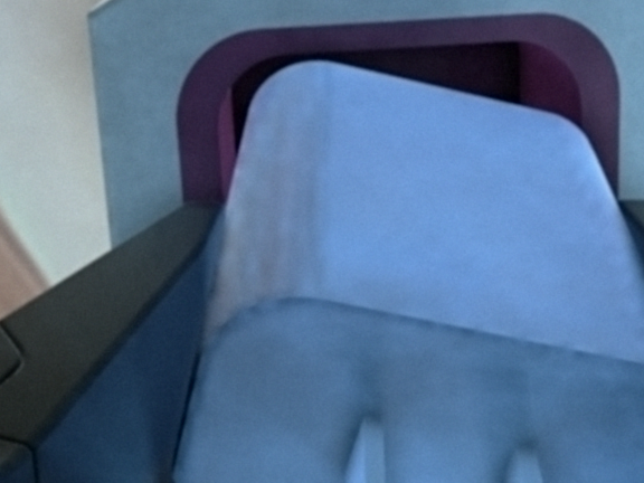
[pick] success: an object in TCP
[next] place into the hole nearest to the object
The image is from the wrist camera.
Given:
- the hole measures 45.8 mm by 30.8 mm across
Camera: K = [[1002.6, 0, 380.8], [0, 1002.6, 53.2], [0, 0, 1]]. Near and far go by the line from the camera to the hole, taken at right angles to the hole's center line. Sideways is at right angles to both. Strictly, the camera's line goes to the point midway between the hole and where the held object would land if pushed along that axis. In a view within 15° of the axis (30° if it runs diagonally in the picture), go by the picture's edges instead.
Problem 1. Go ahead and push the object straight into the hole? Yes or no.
No. Swing the object's back end 8.4° right and 9.1° toward the camera, pivoting on its leading end. Turn it 16.4° counterclockwise, as seen from its back end. Then guide it straight in.

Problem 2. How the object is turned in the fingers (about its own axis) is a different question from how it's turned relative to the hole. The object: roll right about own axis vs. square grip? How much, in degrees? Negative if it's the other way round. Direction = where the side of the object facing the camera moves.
14.2

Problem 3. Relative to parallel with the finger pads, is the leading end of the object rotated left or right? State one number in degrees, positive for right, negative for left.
0.3

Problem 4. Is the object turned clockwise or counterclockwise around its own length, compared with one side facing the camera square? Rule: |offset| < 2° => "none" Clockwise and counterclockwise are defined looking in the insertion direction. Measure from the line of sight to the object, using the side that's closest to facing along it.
Clockwise
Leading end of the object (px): (411, 183)
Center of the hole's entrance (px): (404, 166)
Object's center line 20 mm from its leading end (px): (422, 286)
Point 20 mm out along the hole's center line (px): (429, 226)
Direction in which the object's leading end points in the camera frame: [-0.03, -0.40, 0.91]
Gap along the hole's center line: 6.6 mm
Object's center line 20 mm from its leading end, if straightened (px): (438, 251)
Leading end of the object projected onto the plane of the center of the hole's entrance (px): (404, 166)
